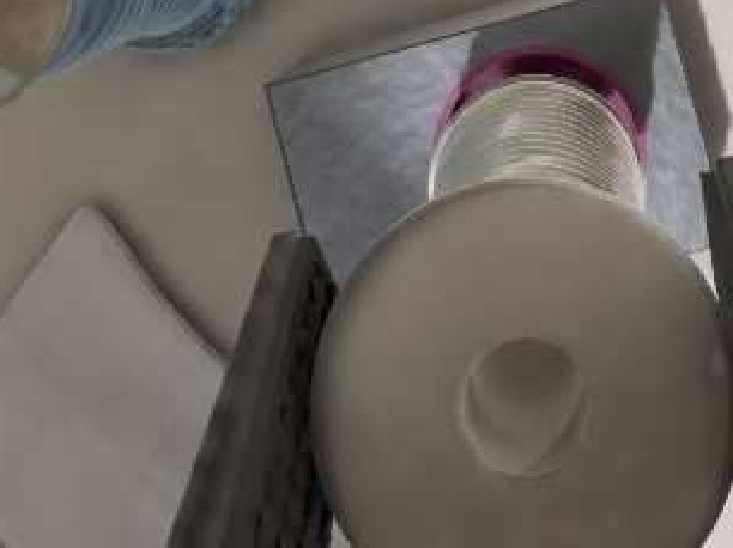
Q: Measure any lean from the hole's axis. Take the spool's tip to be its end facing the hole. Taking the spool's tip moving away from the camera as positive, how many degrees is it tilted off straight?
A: 5°
